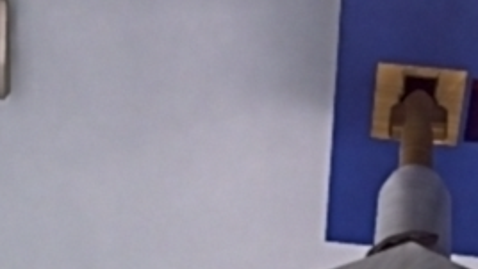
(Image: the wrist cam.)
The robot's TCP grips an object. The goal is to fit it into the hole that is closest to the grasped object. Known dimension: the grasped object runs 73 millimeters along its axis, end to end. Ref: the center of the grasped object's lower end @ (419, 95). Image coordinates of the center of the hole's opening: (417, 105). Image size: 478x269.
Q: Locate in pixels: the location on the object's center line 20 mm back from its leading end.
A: (416, 163)
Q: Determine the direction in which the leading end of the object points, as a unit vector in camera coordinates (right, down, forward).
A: [0.09, -0.56, 0.83]
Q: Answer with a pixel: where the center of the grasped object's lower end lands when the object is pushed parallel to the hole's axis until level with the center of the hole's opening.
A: (419, 88)
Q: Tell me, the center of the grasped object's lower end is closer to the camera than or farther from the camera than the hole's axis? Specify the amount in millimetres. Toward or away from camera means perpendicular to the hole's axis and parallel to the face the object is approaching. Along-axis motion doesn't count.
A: 4.0 mm closer
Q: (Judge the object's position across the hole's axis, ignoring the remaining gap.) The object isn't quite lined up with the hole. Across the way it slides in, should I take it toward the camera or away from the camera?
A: away
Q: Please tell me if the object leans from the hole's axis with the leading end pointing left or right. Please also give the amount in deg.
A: 1° right
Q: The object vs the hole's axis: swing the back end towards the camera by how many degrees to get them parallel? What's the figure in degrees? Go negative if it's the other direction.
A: 6
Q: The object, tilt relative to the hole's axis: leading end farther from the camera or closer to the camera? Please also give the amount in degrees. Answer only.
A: 6° closer
